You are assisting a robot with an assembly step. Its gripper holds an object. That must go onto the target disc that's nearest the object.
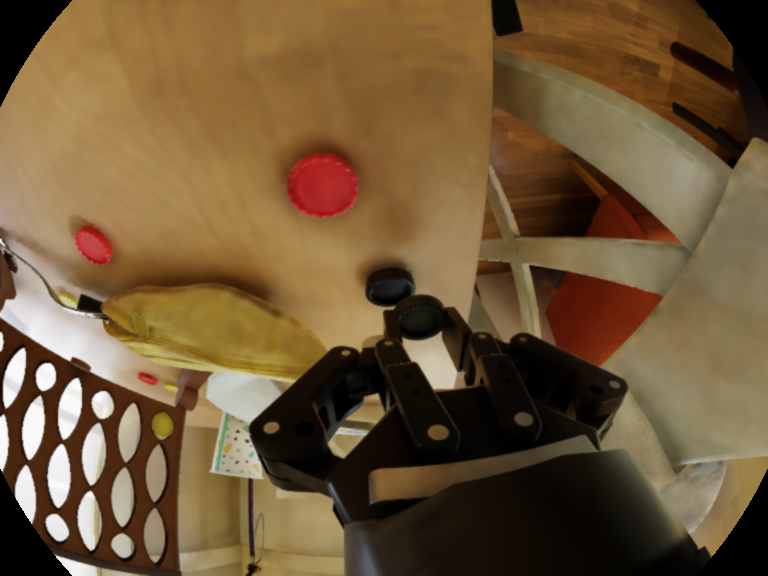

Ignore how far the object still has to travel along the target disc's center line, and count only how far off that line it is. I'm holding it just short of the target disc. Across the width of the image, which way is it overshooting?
To the right.

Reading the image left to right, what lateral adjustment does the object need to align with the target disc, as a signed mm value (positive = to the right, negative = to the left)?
-14.7 mm

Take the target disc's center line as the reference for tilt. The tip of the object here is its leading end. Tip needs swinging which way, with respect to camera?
Toward the camera.
